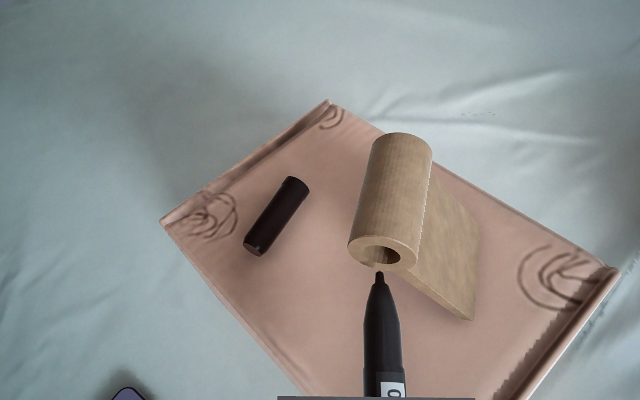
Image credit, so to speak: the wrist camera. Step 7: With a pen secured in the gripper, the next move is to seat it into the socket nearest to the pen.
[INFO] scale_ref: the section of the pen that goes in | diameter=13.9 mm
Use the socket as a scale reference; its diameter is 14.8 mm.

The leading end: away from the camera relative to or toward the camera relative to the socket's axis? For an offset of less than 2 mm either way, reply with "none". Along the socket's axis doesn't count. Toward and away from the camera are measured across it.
Away
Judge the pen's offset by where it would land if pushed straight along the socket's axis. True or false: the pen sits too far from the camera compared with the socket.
True
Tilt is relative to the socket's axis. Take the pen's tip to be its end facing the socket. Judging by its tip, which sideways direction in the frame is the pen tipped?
Left
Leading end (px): [379, 270]
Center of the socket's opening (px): [381, 255]
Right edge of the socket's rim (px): [400, 259]
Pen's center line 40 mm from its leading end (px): [383, 376]
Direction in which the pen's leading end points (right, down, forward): [0.03, -0.86, 0.50]
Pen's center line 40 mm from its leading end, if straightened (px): [359, 371]
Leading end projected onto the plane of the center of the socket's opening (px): [380, 262]
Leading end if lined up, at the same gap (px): [379, 262]
